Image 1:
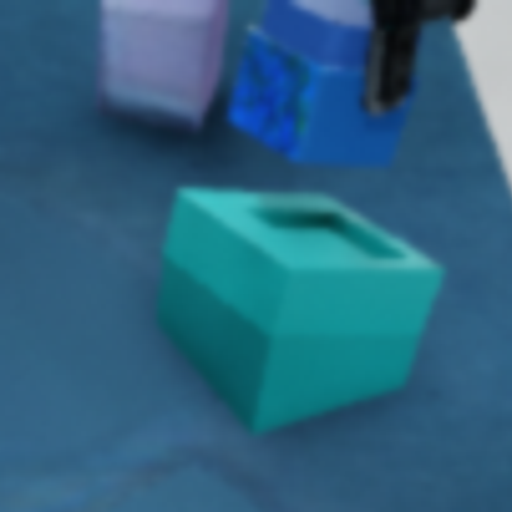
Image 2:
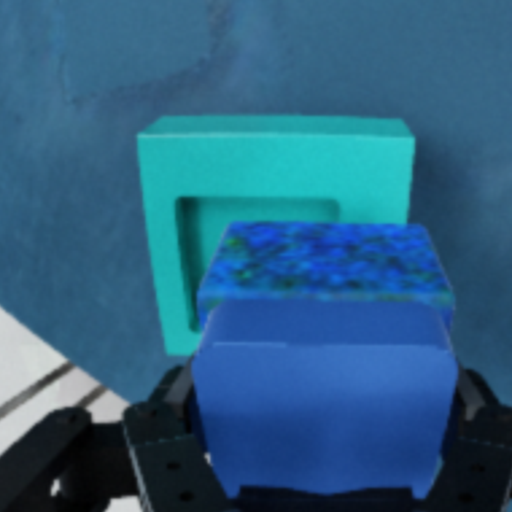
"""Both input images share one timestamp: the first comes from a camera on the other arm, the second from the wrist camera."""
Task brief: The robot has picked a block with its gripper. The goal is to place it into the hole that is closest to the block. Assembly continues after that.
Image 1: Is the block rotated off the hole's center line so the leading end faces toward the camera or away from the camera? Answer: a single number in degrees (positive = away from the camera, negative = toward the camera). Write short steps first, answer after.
If it were straight, the block would be seen about 78° from end-on
It's seen about 77° from end-on
Its rear end leans 78 - 77 = 1° toward the camera, so its leading end points away from the camera
Final answer: +1
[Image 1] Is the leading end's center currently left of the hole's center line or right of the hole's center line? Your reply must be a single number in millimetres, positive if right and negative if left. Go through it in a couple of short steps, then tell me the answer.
Leading end at [308, 142], hole at [326, 233]
Gap along the axis ≈ 35.9 mm
Pushed straight in, it lands at [287, 213]
Its miss has a component of 42.4 px left
Scale that way ≈ 1.88 px/mm
Offset = 42.4 / 1.88 = 22.6 mm
Final answer: -22.6
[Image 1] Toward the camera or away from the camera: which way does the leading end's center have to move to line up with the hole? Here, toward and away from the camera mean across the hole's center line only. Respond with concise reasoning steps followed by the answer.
Image 1: leading end at [308, 142], hole at [326, 233]
Image 2: leading end at [324, 309], hole at [257, 271]
Let g be the gap along the axis, d the offset away from image 1's camera, and s the offset to the right in image 1
s ≈ -22.5 mm
In image 1 it looks 38.8 mm out along the axis: 0.97 g + 0.26 d = 38.8
In image 2 it looks 25.2 mm across the axis (right is positive): 0.87 d - 0.49 s = 25.2
Solving: g = 35.6 mm, d = 16.3 mm
Final answer: toward
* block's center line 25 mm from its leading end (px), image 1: [323, 90]
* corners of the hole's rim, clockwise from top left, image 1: [242, 208], [335, 211], [410, 258], [315, 257]
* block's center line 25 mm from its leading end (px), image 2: [324, 353]
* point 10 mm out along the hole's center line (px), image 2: [254, 283]
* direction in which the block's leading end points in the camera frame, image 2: [-0.02, -0.48, 0.88]
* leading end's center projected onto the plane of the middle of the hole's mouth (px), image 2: [324, 260]
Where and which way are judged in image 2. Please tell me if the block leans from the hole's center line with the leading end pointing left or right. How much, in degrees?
1° right
